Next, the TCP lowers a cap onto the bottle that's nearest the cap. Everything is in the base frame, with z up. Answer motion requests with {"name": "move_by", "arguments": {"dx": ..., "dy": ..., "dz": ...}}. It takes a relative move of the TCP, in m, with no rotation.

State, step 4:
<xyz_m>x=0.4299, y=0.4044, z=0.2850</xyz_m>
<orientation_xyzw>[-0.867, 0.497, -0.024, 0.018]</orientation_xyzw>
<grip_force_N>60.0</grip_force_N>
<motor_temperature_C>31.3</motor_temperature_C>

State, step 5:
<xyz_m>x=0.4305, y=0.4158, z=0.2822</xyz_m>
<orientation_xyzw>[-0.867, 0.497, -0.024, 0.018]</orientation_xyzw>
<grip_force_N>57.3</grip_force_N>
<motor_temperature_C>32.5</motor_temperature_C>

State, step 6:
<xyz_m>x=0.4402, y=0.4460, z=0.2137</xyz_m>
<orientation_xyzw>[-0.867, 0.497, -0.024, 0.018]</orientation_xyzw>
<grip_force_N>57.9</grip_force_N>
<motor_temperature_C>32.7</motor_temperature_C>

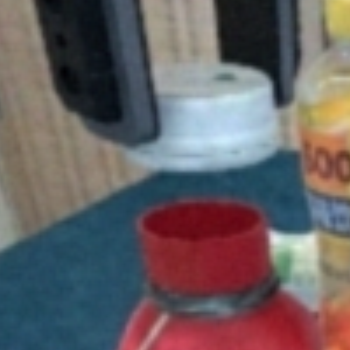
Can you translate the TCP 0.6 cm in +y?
{"name": "move_by", "arguments": {"dx": 0.0000, "dy": 0.0060, "dz": 0.0000}}
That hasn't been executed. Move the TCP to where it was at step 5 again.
{"name": "move_by", "arguments": {"dx": -0.0097, "dy": -0.0302, "dz": 0.0685}}
